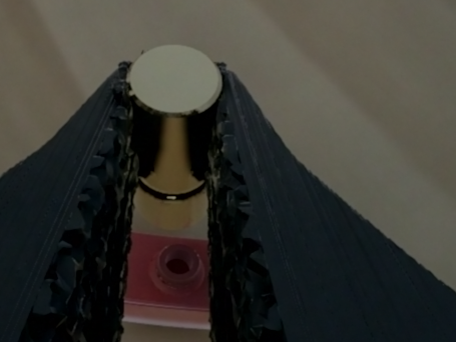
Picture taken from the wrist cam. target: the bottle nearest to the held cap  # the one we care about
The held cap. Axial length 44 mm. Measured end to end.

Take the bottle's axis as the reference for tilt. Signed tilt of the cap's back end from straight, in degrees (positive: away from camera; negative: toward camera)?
+3°
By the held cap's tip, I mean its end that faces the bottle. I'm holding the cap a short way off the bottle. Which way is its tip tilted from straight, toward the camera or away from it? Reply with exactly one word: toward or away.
toward
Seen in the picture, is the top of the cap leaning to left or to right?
left
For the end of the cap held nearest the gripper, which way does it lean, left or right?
left
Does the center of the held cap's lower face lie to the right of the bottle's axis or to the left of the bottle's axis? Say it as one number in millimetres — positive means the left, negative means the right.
4.7
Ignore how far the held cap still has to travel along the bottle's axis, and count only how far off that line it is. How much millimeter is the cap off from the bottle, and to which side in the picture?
4.7 mm to the left
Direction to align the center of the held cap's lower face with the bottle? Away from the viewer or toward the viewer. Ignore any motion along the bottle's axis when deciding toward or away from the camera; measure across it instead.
Toward
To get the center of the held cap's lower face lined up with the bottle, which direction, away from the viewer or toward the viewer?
Toward
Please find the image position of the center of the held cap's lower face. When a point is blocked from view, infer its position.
[173, 195]
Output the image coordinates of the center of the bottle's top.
[179, 262]
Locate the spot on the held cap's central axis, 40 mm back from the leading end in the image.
[173, 90]
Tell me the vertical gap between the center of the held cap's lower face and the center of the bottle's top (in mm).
20.0 mm
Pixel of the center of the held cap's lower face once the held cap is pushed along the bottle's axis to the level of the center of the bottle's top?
[168, 223]
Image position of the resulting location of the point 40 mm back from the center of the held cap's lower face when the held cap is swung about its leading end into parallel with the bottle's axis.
[188, 103]
